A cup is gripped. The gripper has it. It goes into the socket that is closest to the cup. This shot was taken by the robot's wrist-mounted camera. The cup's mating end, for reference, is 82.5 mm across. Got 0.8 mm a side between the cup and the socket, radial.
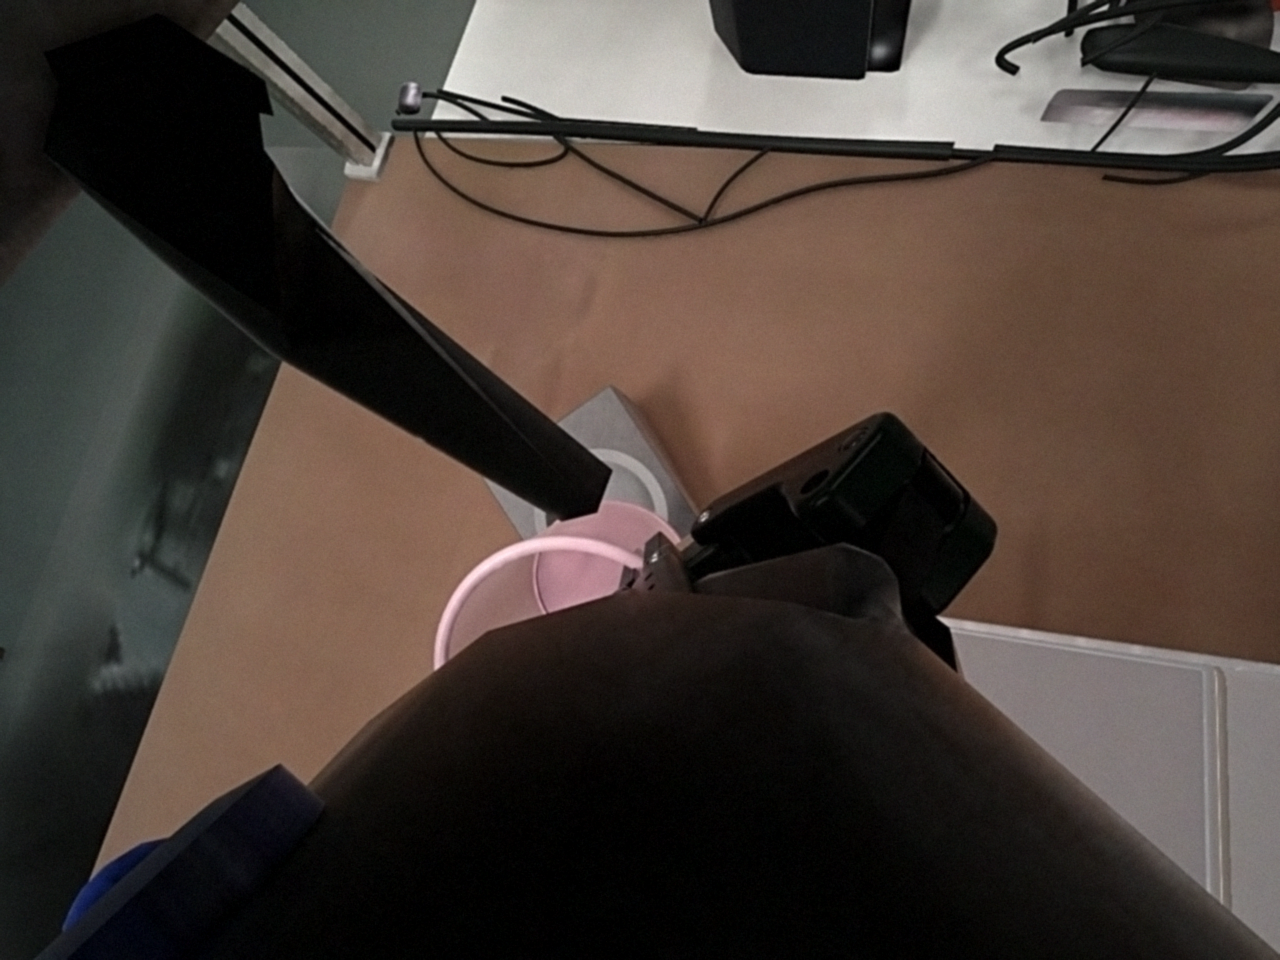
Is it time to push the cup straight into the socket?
No. Swing the cup's rear end 2° left and 3° up in the image, pivoting on its leading end. Move the cup 30 mm left and 15 mm up in the image. Then slide it straight in.
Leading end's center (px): [612, 577]
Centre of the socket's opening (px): [599, 516]
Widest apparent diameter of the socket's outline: 113 px
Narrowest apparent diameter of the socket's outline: 108 px
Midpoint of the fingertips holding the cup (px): [663, 564]
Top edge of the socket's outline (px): [599, 460]
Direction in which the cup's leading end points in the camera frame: [0.09, -0.13, 0.99]

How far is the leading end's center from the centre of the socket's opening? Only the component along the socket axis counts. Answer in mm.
Hard to tell at this size: roughly 79 to 116 mm. A closer look would help.
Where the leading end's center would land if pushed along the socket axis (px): [640, 537]
